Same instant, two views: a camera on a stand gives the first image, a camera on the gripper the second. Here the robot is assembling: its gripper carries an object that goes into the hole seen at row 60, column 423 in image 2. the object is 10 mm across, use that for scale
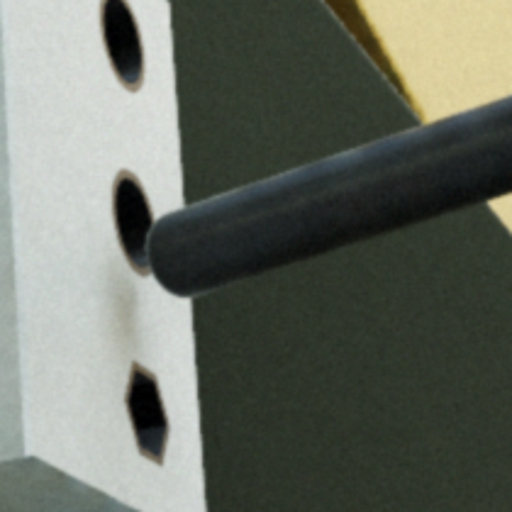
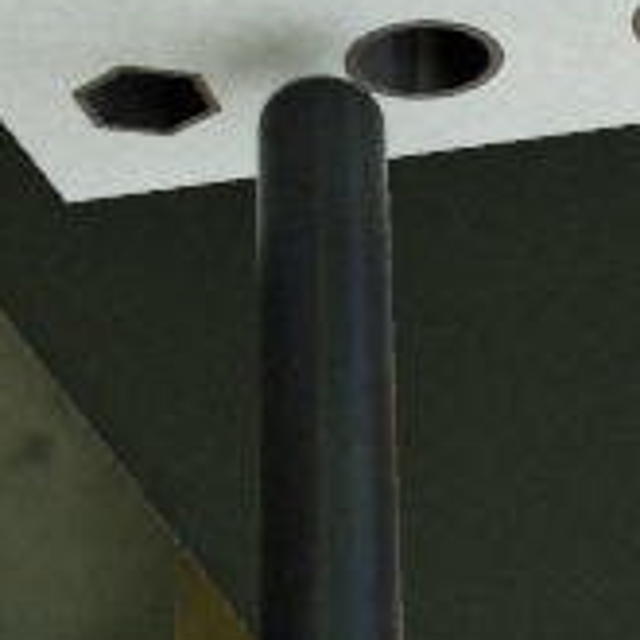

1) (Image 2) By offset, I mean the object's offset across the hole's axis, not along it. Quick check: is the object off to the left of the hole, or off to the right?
It's off to the left.
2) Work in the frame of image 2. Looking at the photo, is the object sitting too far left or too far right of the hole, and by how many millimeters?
Too far left, 8.2 mm
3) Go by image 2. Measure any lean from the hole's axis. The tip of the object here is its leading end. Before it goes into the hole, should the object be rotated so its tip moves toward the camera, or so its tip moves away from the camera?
It should be rotated so its tip moves toward the camera.
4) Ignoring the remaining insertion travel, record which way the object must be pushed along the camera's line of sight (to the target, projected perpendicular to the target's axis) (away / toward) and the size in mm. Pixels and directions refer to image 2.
Away, 3.0 mm
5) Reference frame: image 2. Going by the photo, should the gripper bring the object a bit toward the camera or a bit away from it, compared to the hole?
A bit away from the camera, 3.0 mm.
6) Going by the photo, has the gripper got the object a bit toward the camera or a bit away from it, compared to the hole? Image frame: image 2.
A bit toward the camera, 3.0 mm.
